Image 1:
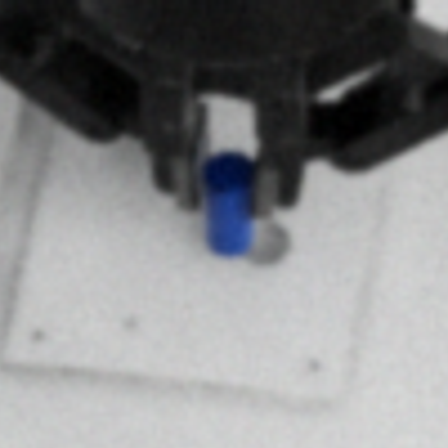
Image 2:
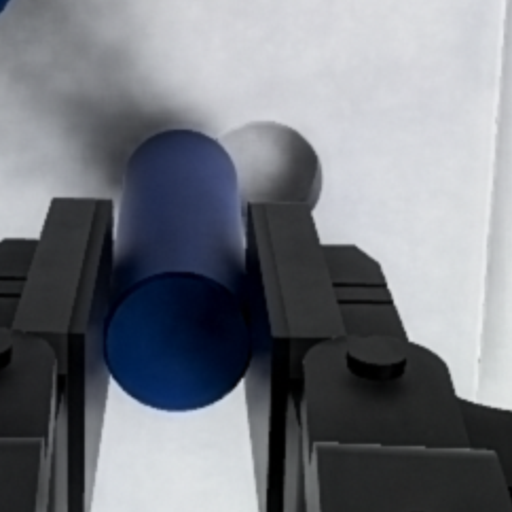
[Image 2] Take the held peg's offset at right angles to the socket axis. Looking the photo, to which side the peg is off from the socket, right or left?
Left
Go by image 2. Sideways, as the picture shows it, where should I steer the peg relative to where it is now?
Further right
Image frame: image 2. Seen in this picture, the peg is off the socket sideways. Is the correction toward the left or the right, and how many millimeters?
Toward the right, 11.2 mm
